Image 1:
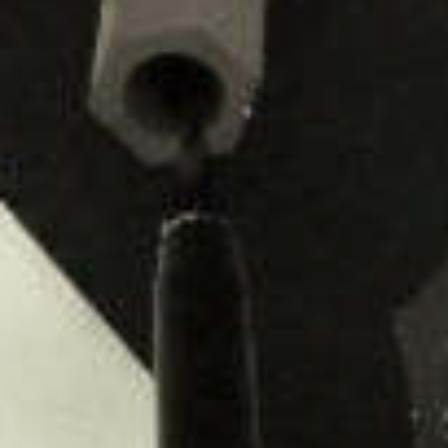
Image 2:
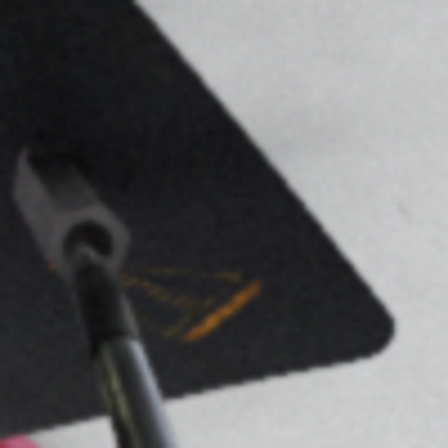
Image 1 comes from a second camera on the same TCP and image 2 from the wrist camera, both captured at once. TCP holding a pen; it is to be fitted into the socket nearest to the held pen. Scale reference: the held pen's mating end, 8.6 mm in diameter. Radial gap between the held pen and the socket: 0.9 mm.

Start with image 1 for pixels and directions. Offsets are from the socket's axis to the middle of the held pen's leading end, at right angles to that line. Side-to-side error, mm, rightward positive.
2.2 mm

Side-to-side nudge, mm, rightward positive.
-2.2 mm

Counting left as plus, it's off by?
-2.2 mm

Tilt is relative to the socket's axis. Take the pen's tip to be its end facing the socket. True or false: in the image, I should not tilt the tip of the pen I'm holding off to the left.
True
